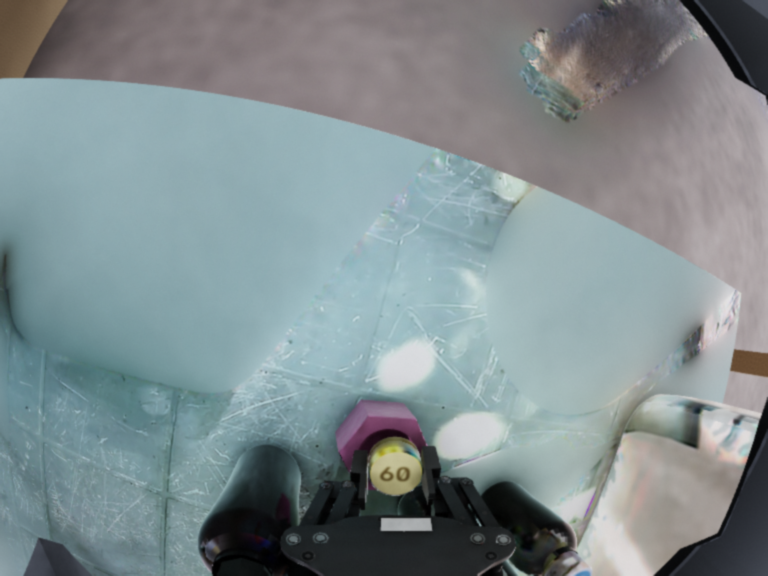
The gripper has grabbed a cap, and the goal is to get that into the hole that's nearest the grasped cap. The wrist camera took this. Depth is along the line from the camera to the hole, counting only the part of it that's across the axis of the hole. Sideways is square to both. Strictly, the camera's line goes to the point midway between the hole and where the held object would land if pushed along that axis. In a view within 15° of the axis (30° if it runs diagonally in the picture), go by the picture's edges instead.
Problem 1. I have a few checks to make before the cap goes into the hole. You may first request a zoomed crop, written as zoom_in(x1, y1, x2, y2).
zoom_in(340, 410, 460, 530)
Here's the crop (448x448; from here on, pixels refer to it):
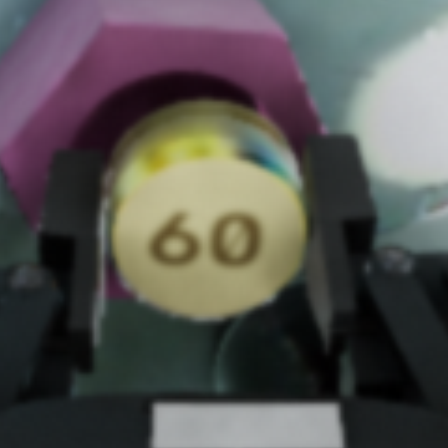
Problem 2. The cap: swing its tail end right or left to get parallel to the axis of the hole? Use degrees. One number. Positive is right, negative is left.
10
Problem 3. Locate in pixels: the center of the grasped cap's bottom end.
[202, 183]
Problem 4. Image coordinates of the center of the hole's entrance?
[174, 171]
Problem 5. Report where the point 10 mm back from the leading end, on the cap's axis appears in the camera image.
[204, 215]
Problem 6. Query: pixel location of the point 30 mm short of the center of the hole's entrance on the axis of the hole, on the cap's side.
[217, 263]
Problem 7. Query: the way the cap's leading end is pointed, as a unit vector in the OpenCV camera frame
[-0.01, -0.01, 1.00]
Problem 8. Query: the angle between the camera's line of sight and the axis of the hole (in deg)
27°
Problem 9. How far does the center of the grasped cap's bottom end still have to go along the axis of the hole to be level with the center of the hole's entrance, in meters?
0.0055 m
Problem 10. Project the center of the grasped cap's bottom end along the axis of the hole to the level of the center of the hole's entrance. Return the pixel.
[195, 168]
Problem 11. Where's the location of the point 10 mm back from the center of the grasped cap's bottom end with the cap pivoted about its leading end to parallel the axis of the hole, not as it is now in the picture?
[217, 213]
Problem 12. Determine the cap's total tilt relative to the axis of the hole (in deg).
10°
